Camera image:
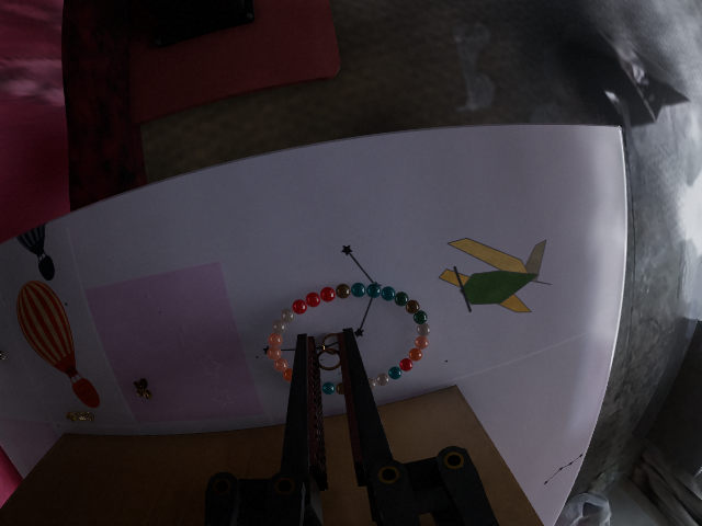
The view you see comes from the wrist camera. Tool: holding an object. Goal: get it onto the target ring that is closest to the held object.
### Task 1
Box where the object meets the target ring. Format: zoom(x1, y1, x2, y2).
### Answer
zoom(280, 300, 390, 410)
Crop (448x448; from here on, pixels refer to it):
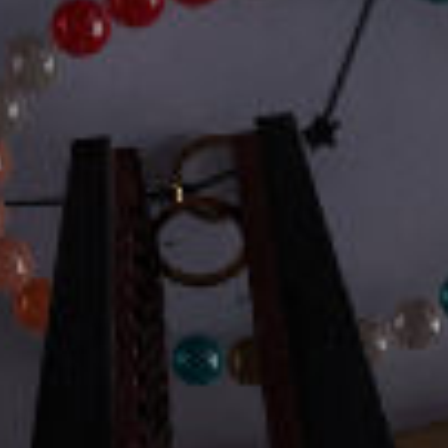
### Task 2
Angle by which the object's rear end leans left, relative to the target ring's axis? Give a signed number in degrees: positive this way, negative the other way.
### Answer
+2
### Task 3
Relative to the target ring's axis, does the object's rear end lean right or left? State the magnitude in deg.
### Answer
left, 2°
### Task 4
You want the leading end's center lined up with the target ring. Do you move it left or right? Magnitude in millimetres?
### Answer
right, 3.8 mm
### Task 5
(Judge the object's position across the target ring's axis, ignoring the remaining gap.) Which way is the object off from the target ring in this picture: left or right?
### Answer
left
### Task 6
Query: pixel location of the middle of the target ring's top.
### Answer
[220, 184]
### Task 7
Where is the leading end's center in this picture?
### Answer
[197, 238]
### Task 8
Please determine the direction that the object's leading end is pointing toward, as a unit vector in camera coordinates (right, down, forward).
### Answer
[-0.09, -0.27, 0.96]
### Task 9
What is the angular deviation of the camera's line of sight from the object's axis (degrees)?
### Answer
32°
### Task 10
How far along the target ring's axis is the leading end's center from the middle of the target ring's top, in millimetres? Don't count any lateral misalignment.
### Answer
16.0 mm
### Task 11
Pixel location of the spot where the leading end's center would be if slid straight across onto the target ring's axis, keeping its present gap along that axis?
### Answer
[228, 241]
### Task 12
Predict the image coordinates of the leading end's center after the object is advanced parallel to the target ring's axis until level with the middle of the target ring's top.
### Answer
[191, 182]
